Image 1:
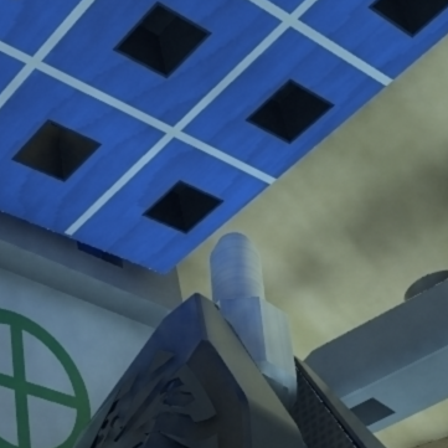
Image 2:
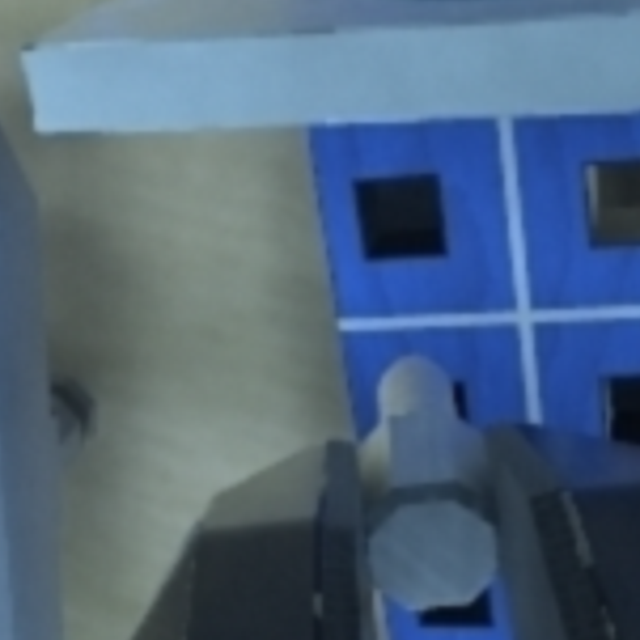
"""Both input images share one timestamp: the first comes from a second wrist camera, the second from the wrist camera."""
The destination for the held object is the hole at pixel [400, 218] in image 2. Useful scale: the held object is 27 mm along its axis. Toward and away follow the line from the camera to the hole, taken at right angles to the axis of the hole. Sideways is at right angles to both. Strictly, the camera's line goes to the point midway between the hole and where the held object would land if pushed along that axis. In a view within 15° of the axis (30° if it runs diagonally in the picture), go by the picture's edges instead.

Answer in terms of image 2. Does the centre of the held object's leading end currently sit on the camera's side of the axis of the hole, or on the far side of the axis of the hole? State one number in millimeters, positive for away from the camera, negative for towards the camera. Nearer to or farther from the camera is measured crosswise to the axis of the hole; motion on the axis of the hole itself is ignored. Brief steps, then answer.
Image 2: leading end at (413,374), hole at (400,218)
Image 1: leading end at (233,243), hole at (183,207)
Let g be the gap along the axis, d the offset away from image 2's camera, and s the offset to the right in image 2
s ≈ 7.0 mm
In image 2 it looks 11.8 mm out along the axis: 0.38 g + 0.92 d - 0.06 s = 11.8
In image 1 it looks 5.7 mm out along the axis: 0.77 g - 0.14 d - 0.63 s = 5.7
Solving: g = 14.5 mm, d = 7.3 mm
Final answer: 7.3
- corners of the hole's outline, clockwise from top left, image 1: (144,214), (179,182), (221,201), (186,232)
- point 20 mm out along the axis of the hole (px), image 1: (205,321)
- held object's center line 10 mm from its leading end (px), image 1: (238,296)
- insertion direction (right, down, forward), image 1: [-0.15, -0.80, 0.58]
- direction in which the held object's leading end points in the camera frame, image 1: [-0.03, -0.68, 0.73]
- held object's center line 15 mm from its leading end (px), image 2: (423,464)
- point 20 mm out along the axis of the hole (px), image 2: (357,299)
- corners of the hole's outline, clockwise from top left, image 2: (355,182), (435,176), (445,253), (366,258)
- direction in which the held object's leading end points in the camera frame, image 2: [-0.01, -0.46, 0.89]
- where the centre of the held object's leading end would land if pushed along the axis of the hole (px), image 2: (438,309)
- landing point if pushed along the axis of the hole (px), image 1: (214,161)
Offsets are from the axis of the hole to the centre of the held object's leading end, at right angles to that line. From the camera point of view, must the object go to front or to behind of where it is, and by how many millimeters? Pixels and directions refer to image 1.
To behind, 8.3 mm
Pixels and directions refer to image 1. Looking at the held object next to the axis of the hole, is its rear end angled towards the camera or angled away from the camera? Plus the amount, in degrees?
12° towards
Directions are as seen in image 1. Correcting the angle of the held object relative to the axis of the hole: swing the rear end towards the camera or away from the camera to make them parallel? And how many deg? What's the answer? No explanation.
12° away
